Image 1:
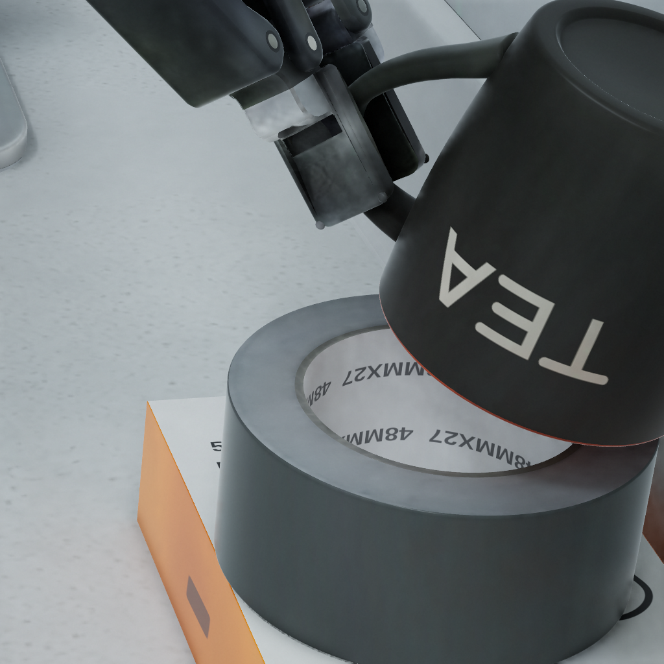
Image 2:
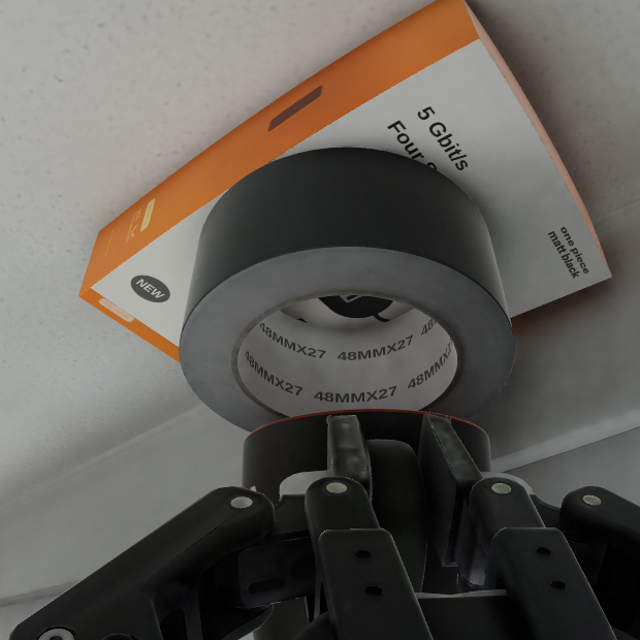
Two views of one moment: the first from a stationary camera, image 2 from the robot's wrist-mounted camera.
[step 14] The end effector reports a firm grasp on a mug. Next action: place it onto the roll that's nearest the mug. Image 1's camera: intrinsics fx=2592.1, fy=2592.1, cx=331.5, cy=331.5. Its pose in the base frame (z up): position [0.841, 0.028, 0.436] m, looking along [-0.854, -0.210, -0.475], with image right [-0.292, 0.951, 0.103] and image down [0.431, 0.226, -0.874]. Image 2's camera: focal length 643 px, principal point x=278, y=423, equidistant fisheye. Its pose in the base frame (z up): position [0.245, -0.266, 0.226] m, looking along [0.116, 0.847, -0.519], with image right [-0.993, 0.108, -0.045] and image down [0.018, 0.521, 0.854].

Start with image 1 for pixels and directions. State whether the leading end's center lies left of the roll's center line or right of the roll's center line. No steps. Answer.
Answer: Right
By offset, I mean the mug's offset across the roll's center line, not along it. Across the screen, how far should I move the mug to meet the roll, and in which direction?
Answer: 21 mm to the left
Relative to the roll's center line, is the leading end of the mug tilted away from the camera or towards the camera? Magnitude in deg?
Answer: 3 degrees away
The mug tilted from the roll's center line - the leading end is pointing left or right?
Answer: Left
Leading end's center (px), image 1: x=533, y=341
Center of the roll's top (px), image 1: x=444, y=396
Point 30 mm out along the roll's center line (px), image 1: x=458, y=297
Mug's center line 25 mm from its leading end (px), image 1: x=569, y=266
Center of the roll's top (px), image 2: x=347, y=369
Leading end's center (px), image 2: x=366, y=446
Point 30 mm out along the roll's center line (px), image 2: x=348, y=445
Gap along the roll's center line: 19 mm
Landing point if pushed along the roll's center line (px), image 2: x=365, y=401
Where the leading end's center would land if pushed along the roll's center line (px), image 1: x=523, y=403
